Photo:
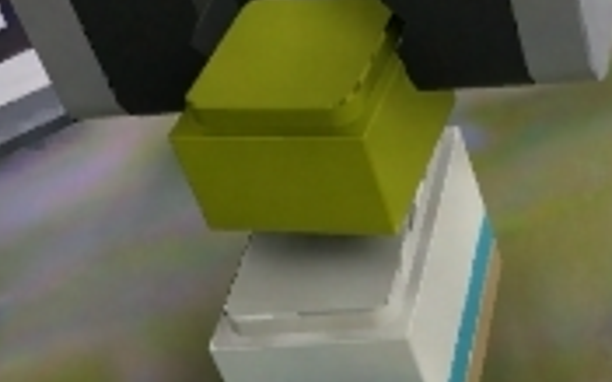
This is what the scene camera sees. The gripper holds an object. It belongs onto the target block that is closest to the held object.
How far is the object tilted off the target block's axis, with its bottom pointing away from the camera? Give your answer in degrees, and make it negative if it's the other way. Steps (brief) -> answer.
If it were straight, the object would be seen about 53° from end-on
It's seen about 53° from end-on
Its top leans 53 - 53 = 0°
Final answer: 0
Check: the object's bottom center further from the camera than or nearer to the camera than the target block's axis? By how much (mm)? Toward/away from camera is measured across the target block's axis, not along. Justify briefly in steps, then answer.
Bottom at (336, 162), target block at (333, 213)
Gap along the axis ≈ 3.1 mm
Pushed straight on, it lands at (347, 192)
Its miss has a component of 14.1 px further from the camera
Scale that way ≈ 7.8 px/mm
Offset = 14.1 / 7.8 = 1.8 mm
Final answer: further, 1.8 mm
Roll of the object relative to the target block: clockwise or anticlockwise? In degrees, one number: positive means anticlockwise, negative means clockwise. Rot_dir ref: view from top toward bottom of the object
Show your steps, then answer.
Across its bottom, its midline runs from (247, 161) to (429, 164)
Matched to the target block, that would run from (243, 170) to (432, 155)
So it's rolled about 8° clockwise
Final answer: -8
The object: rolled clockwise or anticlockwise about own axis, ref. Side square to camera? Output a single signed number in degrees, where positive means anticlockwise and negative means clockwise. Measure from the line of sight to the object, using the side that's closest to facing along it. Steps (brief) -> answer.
Across its bottom, its midline runs from (247, 161) to (429, 164)
Square to the camera, that would run from (241, 198) to (430, 127)
So it's rolled about 33° clockwise
Final answer: -33
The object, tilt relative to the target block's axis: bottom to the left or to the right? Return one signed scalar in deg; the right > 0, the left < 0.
-1
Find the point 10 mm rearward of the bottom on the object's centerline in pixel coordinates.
(300, 63)
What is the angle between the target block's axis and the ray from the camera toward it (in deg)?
52°
